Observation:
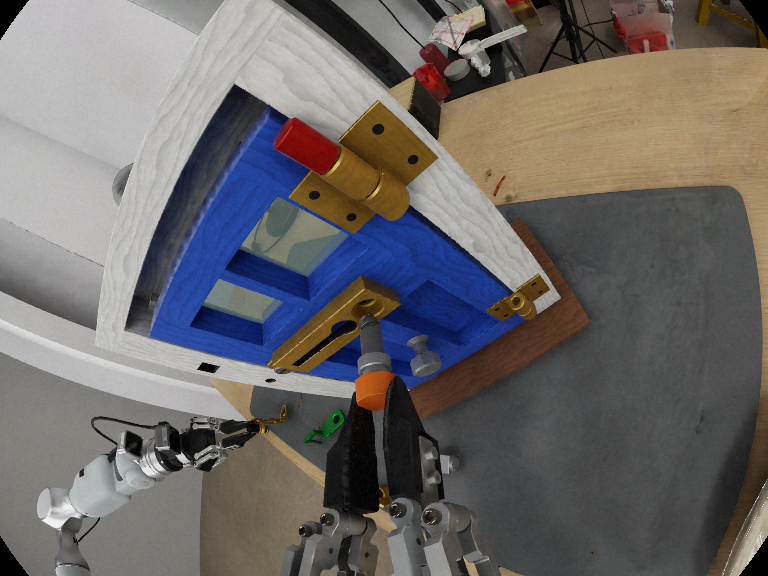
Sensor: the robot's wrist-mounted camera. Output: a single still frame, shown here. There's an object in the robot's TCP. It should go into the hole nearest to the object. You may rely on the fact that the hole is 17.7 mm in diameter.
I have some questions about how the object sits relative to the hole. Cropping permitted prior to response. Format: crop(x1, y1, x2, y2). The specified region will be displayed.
crop(310, 300, 410, 400)
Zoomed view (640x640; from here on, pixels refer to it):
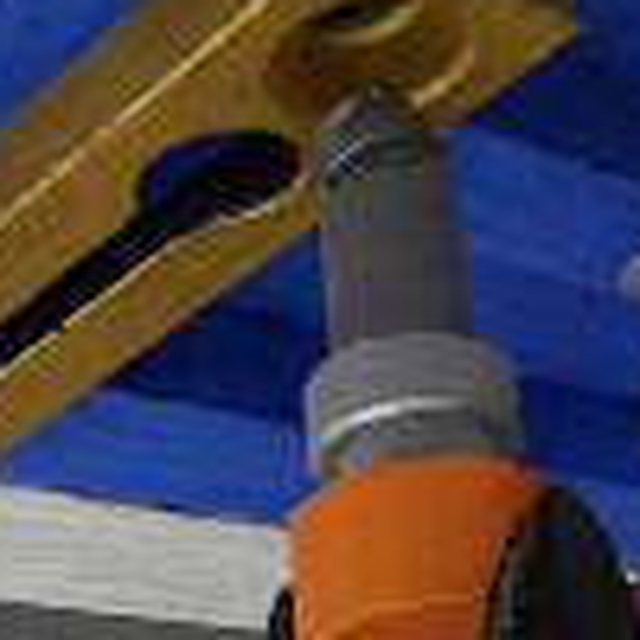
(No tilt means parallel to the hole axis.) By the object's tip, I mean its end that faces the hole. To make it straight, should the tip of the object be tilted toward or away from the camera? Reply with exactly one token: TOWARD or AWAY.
TOWARD
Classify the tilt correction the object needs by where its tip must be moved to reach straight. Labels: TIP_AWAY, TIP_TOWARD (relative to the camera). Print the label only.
TIP_TOWARD
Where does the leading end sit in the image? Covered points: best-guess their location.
(376, 83)
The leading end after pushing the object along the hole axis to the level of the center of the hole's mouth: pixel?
(372, 69)
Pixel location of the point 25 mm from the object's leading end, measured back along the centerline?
(402, 319)
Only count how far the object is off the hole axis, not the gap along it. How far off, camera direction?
1.9 mm too far from the camera.
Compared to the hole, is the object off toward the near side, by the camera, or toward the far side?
Toward the far side, 1.9 mm.
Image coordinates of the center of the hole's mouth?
(371, 58)
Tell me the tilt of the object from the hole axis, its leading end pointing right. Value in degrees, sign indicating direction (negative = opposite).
7
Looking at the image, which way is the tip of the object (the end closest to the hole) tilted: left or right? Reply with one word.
right
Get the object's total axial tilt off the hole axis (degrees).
10
